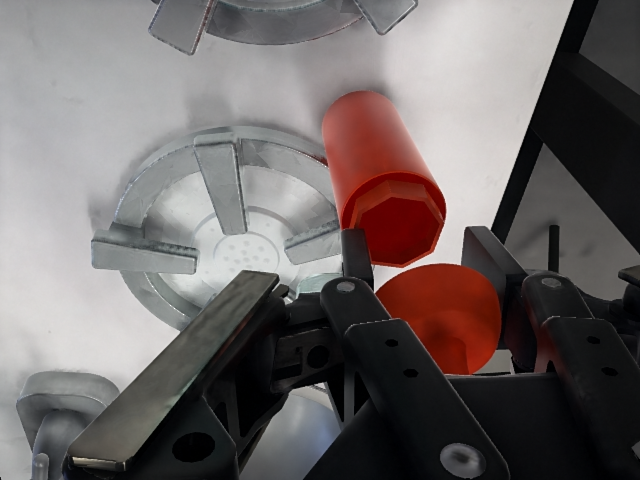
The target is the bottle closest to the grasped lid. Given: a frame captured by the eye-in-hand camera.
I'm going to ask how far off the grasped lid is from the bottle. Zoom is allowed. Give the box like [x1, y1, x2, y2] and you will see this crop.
[260, 100, 570, 410]
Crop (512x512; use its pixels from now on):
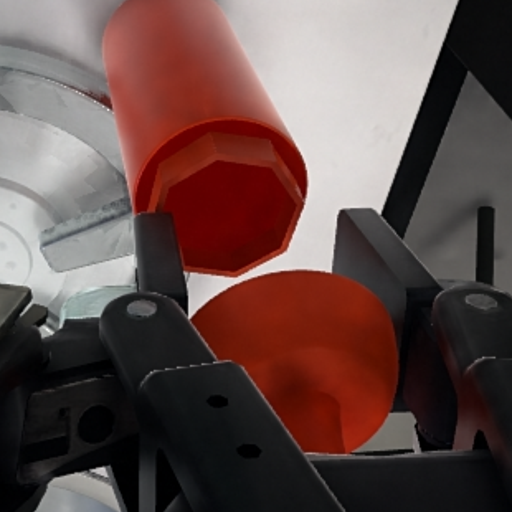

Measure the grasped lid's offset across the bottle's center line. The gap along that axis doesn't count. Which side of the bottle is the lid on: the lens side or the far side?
the far side

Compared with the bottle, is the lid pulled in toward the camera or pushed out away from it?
Pushed out

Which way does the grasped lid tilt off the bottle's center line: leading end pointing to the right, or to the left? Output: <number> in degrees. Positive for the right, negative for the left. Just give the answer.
0

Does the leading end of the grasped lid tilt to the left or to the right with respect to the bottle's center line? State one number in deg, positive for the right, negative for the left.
0

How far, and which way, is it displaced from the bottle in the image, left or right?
3 mm right

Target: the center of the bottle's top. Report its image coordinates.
(226, 218)

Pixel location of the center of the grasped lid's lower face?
(282, 352)

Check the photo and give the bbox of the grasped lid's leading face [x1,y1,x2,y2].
[172, 268, 392, 424]

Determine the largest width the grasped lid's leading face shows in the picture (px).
222 px

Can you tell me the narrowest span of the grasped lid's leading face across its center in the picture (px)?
152 px

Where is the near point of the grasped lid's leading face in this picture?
(261, 272)

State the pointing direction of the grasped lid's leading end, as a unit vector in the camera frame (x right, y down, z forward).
[-0.03, -0.60, 0.80]

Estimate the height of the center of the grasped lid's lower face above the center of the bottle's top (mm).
32 mm

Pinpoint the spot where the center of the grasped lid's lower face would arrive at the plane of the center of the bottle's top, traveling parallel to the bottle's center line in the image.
(248, 233)
